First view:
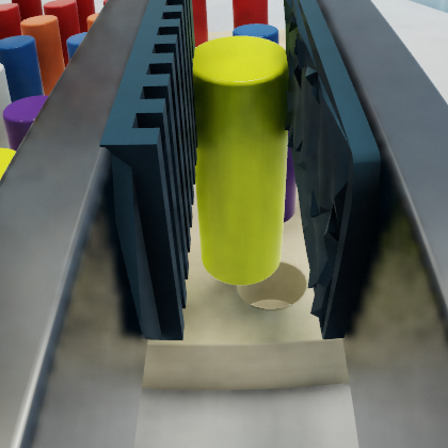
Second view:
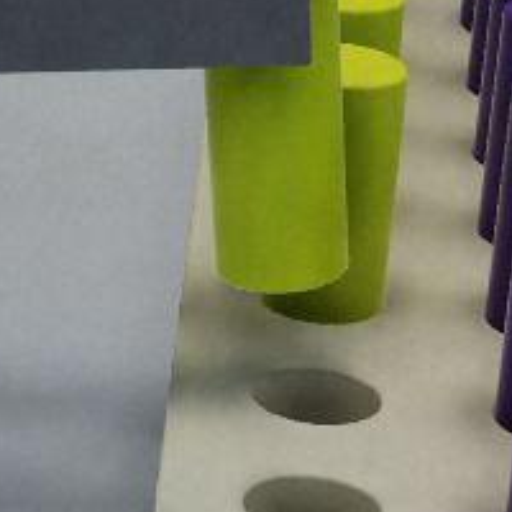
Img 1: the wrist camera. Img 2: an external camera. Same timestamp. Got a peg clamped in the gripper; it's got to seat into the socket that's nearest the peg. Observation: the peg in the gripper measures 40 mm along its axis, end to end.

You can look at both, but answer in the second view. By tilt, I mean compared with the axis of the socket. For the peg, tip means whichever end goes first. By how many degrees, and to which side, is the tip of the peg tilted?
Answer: 7° to the right

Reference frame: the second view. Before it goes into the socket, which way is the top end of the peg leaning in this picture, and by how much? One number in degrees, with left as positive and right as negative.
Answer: 7°

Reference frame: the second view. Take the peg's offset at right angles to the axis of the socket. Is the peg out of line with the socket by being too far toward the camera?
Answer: No

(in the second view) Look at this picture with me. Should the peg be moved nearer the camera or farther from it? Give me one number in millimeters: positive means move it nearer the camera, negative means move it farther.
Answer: +5.9 mm

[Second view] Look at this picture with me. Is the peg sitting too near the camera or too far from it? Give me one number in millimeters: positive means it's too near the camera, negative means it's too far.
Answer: -5.9 mm

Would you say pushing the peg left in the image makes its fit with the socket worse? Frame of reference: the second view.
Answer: Yes

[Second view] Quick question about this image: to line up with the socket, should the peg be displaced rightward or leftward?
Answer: It should be displaced rightward.
